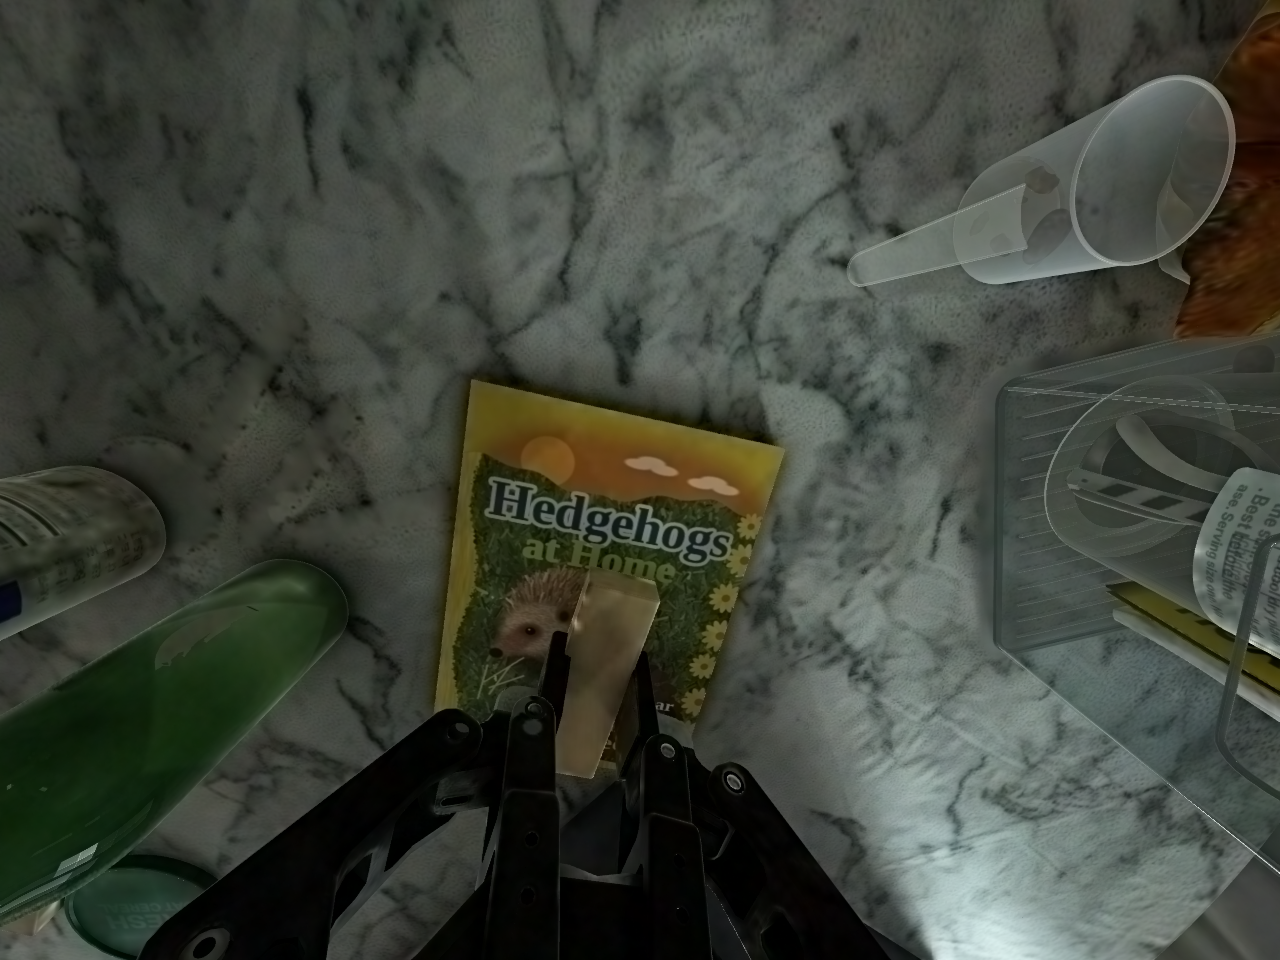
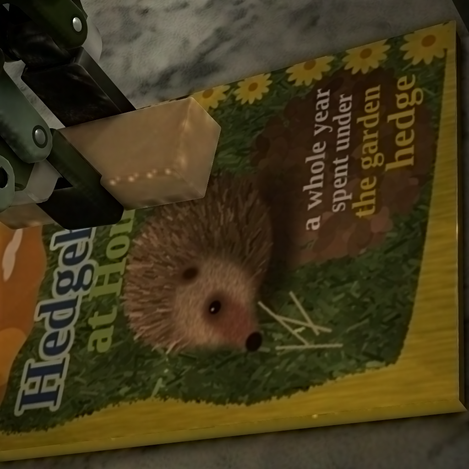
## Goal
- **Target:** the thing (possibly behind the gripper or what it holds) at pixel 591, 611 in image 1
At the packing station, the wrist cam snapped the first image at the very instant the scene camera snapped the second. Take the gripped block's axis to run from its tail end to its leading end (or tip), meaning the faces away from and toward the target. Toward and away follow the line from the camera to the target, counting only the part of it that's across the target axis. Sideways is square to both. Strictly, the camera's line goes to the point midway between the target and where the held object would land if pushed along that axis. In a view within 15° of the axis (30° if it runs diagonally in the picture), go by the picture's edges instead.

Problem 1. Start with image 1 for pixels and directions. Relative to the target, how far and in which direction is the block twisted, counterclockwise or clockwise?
It's twisted 6.5° clockwise.

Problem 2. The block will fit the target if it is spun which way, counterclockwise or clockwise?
counterclockwise

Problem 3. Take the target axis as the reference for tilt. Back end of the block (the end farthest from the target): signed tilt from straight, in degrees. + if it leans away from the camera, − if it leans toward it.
-3.7°

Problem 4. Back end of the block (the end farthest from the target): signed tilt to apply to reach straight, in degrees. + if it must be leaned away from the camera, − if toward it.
3.7°

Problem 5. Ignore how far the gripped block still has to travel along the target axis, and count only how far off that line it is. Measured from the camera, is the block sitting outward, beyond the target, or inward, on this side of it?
Inward

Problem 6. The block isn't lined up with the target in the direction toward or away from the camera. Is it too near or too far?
Too near

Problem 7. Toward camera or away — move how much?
3 mm away from the camera.

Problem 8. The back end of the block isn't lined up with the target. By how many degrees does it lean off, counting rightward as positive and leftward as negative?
+1.8°

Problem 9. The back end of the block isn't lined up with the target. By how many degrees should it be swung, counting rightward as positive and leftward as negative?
-1.8°

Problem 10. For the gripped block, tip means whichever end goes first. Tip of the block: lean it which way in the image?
Right

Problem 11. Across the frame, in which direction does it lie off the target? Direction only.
right
